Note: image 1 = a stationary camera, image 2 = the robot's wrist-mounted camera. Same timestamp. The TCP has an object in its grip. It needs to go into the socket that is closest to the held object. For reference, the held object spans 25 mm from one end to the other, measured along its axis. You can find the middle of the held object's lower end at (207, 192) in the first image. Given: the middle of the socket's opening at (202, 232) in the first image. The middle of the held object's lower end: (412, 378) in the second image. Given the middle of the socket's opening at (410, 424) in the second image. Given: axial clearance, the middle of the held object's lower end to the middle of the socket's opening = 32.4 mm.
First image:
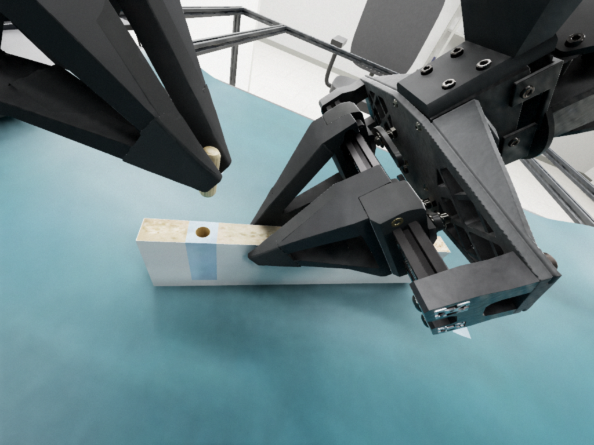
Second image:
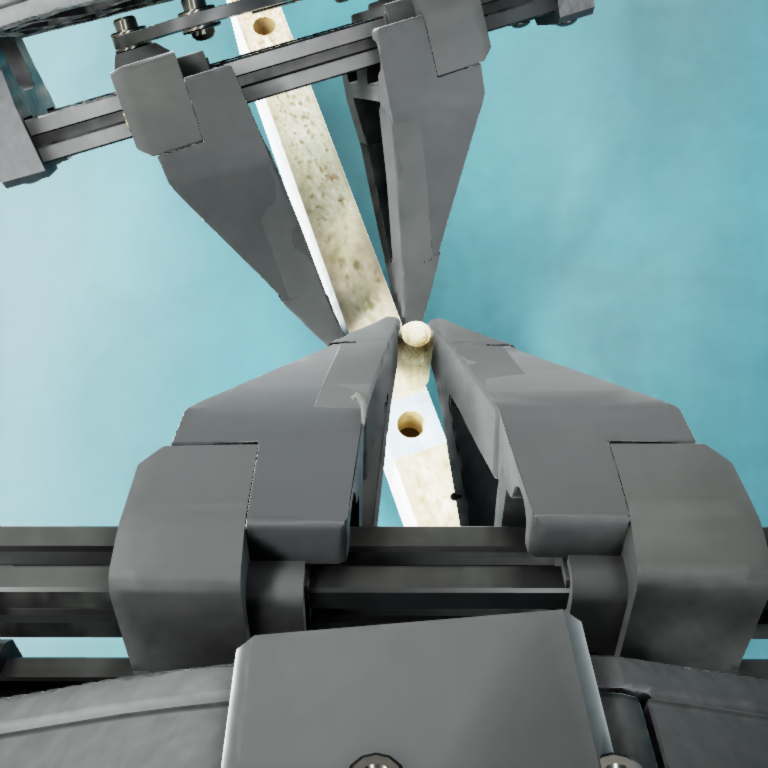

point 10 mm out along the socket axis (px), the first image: (202, 221)
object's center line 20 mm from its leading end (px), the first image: (210, 160)
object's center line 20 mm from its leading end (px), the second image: (415, 343)
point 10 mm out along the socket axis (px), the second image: (411, 414)
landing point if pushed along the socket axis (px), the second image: (409, 416)
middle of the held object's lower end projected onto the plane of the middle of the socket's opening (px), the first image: (207, 232)
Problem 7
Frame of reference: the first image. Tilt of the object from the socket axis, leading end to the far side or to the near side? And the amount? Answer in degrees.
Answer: far side, 1.8°
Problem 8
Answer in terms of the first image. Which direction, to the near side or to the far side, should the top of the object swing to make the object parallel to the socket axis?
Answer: far side
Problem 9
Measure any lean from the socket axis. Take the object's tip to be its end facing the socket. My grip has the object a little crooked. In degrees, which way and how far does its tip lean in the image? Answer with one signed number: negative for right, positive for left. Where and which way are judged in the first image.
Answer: 3.4°
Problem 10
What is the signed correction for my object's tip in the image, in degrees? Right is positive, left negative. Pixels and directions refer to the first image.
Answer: 3.4°
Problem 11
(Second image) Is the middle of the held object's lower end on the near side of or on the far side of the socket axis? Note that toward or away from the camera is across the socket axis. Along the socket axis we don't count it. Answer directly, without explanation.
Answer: far side
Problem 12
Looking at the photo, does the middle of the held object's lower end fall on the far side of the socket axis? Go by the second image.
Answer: yes
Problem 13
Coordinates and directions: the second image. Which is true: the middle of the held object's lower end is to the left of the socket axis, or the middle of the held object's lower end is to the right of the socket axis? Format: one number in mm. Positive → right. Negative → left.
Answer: -1
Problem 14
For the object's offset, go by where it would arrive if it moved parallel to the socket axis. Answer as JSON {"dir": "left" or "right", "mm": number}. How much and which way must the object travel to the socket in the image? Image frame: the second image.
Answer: {"dir": "right", "mm": 1}
